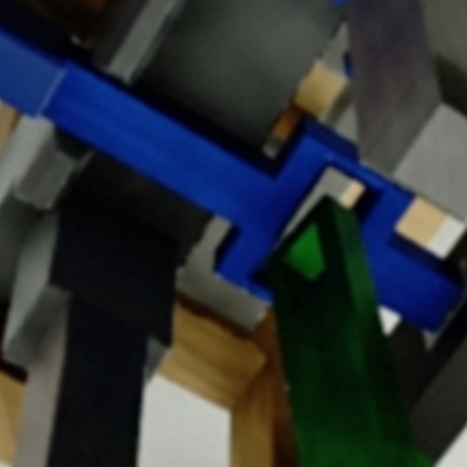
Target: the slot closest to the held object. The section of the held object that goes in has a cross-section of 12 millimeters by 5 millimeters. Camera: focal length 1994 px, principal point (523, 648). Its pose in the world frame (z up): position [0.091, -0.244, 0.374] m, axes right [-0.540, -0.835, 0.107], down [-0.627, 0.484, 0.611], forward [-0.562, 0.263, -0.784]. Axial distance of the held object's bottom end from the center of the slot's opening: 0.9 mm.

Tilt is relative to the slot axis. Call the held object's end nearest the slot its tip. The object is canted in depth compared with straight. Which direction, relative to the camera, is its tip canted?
Toward the camera
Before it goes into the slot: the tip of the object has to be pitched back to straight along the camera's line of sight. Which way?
Away from the lens
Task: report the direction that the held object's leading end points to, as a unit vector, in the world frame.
[0.09, 0.03, -1.00]
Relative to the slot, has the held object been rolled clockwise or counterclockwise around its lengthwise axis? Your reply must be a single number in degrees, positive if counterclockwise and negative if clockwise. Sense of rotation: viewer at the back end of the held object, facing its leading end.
-7
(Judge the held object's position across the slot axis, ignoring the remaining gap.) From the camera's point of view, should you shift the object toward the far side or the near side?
The far side
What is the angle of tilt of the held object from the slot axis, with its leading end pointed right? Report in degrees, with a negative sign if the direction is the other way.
-4
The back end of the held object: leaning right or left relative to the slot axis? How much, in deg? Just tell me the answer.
4° right
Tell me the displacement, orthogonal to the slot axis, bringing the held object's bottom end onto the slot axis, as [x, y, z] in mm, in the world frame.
[-2.3, 0.7, 0.0]
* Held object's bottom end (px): (307, 222)
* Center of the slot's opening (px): (314, 236)
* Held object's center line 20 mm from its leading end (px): (325, 309)
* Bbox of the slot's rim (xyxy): [252, 164, 377, 304]
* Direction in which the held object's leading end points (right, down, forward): [-0.18, -0.65, 0.74]
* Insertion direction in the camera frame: [-0.11, -0.61, 0.78]
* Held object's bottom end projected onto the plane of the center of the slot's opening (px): (307, 219)
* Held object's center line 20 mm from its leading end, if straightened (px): (311, 300)
